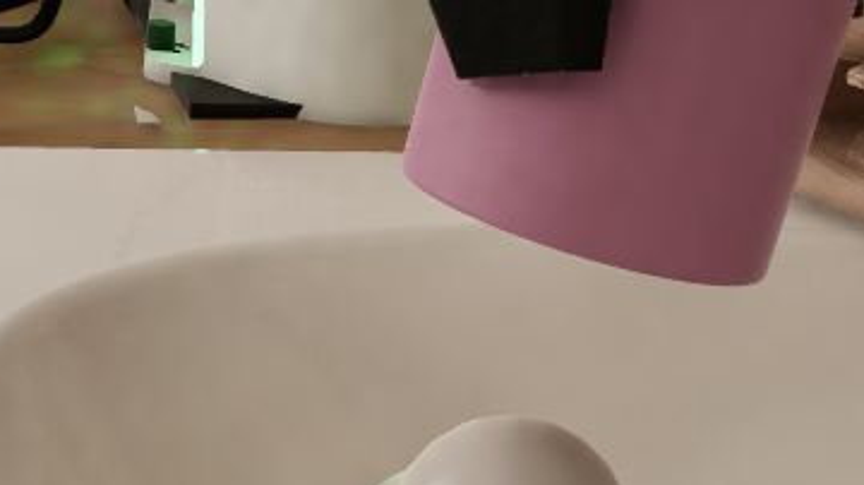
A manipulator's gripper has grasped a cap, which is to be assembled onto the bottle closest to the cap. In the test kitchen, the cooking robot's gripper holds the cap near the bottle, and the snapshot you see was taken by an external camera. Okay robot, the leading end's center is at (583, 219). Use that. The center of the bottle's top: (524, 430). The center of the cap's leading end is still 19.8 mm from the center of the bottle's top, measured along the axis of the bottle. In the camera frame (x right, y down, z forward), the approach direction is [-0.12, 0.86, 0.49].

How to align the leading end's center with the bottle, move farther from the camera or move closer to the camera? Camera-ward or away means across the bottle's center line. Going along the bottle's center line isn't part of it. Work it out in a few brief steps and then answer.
Leading end at (583, 219), bottle at (524, 430)
Gap along the axis ≈ 19.8 mm
Pushed straight on, it lands at (557, 402)
Its miss has a component of 32.3 px farther from the camera
Scale that way ≈ 4.39 px/mm
Offset = 32.3 / 4.39 = 7.4 mm
Answer: Closer
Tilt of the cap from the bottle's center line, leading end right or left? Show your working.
Leading end at (583, 219)
20 mm back along its center line: (646, 14)
If it were straight, that would be at (613, 12)
The difference has a component of 33.2 px right
At about 10.86 px/mm, that's 33.2 / 10.86 = 3.1 mm
Its back end leans asin(3.1 / 20) = 9° that way, so its leading end points left
Answer: Left
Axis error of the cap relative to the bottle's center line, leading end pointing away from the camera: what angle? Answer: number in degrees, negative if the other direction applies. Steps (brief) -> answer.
If it were straight, the cap would be seen about 70° from end-on
It's seen about 80° from end-on
Its back end leans 80 - 70 = 10° farther from the camera, so its leading end points closer to the camera
Answer: -10
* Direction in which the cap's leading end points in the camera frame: [-0.28, 0.90, 0.34]
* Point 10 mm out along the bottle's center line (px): (536, 337)
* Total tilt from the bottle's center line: 13°
